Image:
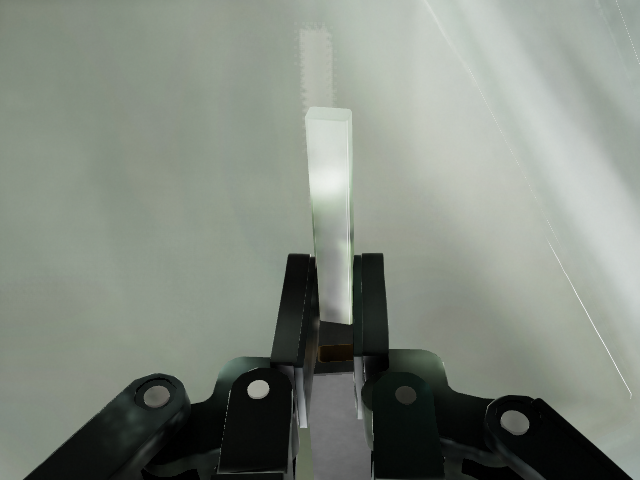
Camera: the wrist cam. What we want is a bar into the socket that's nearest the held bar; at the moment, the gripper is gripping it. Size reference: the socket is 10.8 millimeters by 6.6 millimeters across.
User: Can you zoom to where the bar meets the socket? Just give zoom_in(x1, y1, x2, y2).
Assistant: zoom_in(280, 220, 470, 410)
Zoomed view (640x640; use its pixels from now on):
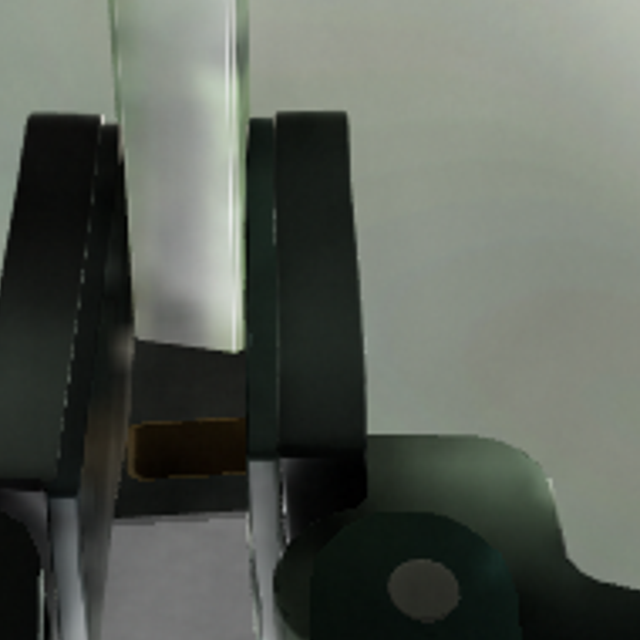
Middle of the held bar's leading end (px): (192, 326)
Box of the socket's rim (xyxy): [131, 417, 271, 478]
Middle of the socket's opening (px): (200, 447)

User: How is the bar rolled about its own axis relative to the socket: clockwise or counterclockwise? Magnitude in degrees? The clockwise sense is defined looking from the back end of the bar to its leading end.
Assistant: Clockwise, 15.0 degrees
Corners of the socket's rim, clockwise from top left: (131, 425), (265, 417), (271, 470), (134, 478)

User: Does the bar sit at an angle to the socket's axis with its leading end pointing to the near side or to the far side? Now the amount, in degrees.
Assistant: Far side, 10.3 degrees

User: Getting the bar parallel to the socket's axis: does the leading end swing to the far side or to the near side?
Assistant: Near side
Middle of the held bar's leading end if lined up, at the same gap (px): (195, 343)
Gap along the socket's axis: 10.3 mm

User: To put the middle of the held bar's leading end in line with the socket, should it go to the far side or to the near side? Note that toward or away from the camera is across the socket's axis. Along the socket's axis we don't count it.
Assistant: Near side
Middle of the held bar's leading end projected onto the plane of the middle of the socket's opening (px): (197, 429)

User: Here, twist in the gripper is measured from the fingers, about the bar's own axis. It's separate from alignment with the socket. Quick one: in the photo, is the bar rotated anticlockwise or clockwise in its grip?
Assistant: It's rotated clockwise in its grip.

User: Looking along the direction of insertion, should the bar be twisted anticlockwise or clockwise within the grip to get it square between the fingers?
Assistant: anticlockwise
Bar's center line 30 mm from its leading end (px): (179, 26)
